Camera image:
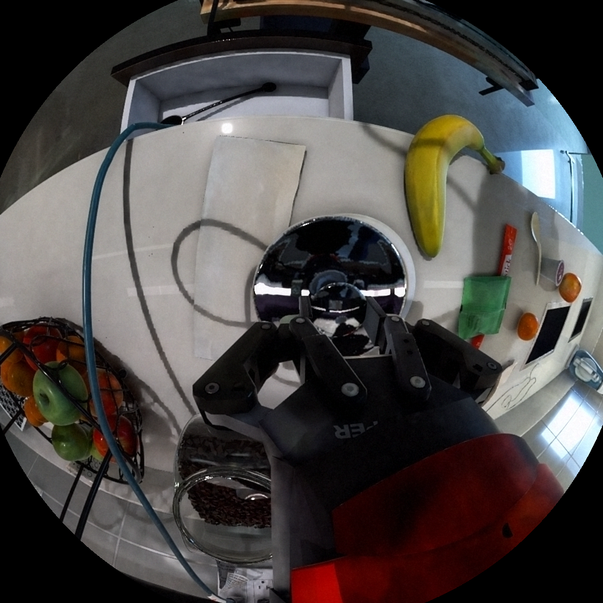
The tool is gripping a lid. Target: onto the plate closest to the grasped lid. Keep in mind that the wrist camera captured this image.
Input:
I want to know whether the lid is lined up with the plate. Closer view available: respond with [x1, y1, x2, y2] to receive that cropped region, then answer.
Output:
[130, 40, 500, 410]
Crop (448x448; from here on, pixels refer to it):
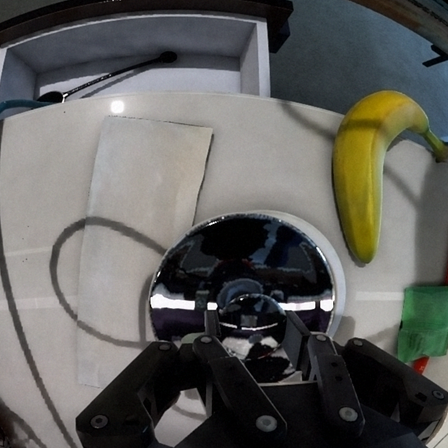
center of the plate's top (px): (264, 310)
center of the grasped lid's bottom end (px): (242, 304)
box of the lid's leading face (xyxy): [151, 212, 325, 378]
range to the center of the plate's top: 21.0 cm
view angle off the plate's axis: 28 deg
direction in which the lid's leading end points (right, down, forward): [-0.02, -0.39, 0.92]
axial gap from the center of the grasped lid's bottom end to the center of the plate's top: 0.61 cm
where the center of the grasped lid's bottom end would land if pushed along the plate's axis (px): (240, 301)
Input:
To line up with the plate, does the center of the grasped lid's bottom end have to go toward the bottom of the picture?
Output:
yes
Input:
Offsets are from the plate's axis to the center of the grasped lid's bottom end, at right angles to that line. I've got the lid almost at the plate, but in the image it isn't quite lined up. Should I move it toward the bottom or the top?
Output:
bottom
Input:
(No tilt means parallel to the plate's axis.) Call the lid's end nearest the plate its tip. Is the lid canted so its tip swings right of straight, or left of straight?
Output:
Right
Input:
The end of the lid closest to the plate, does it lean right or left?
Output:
It leans right.
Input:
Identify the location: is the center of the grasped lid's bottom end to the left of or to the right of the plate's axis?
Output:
left
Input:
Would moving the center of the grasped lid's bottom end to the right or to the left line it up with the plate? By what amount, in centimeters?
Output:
1.92 cm right
